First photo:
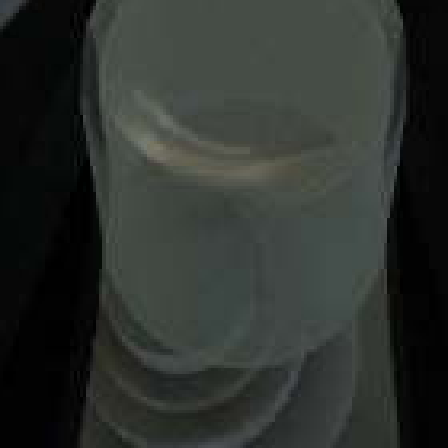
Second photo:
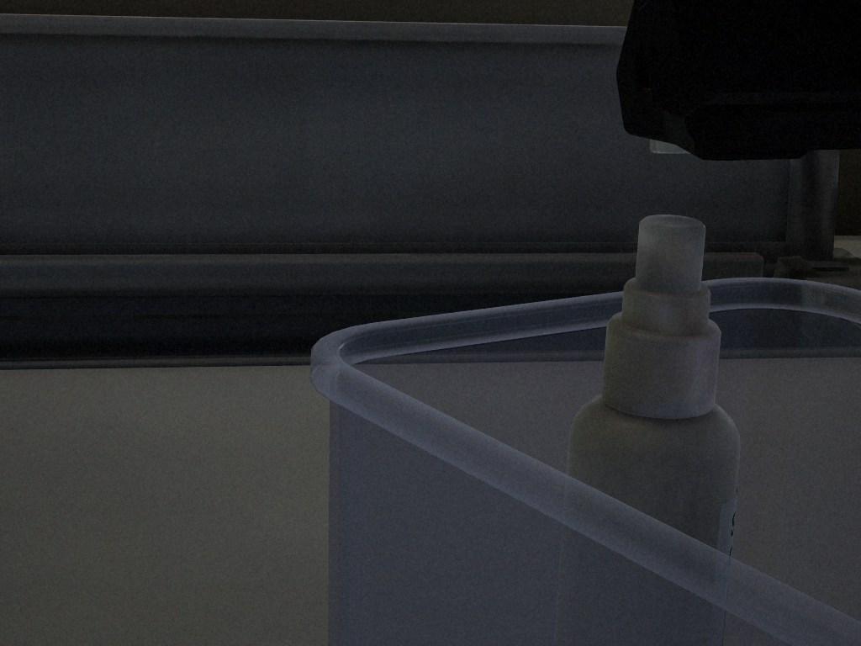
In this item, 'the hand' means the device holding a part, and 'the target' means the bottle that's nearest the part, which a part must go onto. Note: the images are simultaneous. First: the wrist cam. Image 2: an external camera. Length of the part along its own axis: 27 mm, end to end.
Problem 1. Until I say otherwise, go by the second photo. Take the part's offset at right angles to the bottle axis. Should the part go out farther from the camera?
No

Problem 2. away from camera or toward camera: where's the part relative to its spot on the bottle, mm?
away from camera, 3.3 mm

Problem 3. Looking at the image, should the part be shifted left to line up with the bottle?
Yes

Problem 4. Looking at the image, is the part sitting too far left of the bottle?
No

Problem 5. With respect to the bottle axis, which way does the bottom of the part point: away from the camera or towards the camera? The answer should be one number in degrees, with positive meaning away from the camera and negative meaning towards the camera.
-10.2

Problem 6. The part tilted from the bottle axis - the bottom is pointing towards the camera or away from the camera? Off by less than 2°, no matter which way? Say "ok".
towards

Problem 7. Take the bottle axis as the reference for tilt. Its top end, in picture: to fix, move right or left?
right

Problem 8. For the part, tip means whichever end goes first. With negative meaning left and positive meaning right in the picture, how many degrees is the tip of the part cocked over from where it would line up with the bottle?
5.0°
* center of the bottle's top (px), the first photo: (176, 263)
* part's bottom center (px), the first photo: (245, 220)
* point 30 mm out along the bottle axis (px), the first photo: (156, 181)
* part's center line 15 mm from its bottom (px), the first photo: (245, 130)
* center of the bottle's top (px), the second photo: (673, 221)
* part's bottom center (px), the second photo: (702, 153)
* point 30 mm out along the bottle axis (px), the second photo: (685, 76)
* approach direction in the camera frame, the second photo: [-0.05, 0.96, 0.27]
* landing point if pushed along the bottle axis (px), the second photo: (697, 219)
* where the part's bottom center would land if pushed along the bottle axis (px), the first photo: (246, 254)

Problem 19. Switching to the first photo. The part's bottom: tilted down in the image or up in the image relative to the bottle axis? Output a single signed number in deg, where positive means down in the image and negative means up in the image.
11.3
